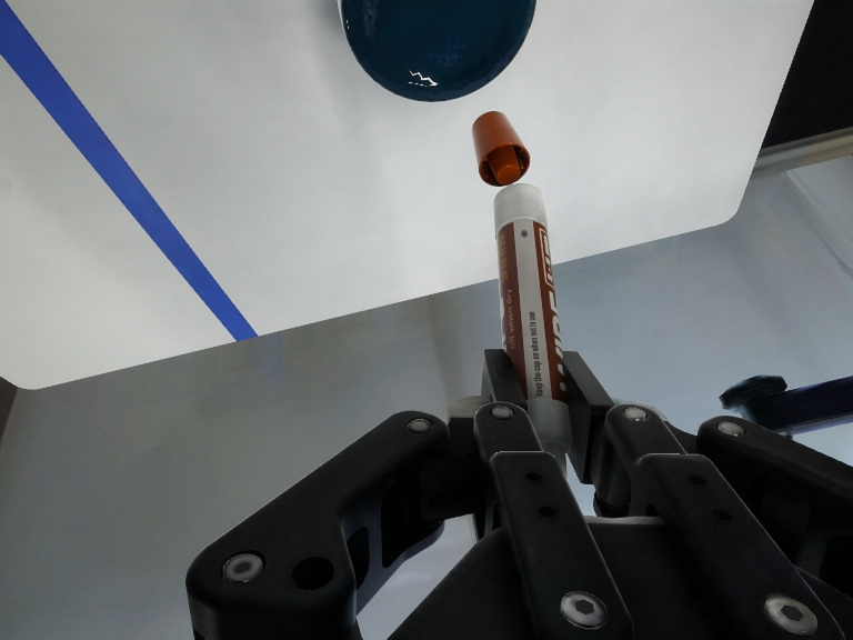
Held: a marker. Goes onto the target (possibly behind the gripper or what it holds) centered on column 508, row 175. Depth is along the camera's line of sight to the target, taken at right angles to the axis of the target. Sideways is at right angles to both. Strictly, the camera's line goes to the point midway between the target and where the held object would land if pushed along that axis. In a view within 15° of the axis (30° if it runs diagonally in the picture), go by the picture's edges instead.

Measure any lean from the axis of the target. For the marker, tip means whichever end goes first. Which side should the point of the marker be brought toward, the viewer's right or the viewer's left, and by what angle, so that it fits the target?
The viewer's left, 11°

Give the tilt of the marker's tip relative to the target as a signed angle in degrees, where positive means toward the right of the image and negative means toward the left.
+11°

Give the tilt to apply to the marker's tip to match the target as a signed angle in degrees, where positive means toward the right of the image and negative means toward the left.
-11°

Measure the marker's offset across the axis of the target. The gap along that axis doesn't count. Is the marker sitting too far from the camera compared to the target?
Yes

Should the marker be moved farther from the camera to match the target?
No
